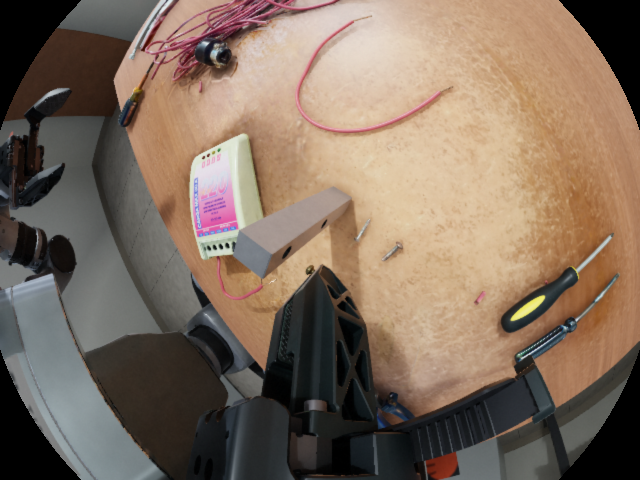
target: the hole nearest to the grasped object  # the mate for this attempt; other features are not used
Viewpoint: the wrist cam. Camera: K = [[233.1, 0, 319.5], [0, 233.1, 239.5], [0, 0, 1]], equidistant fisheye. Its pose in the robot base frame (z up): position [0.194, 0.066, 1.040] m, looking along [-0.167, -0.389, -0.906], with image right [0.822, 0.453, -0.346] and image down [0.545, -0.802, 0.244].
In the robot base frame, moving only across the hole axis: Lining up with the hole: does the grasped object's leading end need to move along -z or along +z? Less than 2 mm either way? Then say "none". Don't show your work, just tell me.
+z
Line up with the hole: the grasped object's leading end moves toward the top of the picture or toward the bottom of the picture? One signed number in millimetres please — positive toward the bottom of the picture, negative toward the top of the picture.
-0.5
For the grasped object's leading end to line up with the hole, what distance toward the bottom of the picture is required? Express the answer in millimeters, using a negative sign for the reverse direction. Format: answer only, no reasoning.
-0.5
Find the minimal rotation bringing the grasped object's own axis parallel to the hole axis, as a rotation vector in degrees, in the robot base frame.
[0, 2, 0]
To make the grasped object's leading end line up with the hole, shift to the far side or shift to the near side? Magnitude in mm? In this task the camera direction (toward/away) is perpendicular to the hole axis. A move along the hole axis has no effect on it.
5.9 mm to the near side
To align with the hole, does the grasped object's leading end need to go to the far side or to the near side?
near side
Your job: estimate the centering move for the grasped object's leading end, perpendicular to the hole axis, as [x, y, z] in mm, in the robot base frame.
[0.0, 3.4, 4.8]
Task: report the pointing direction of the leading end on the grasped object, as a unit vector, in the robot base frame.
[-1.00, 0.01, -0.04]
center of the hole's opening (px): (286, 252)
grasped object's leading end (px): (307, 268)
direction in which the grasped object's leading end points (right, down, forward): [-0.80, -0.56, 0.20]
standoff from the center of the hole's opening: 11.7 mm
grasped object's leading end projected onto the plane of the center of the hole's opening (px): (288, 255)
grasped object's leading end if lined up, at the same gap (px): (306, 266)
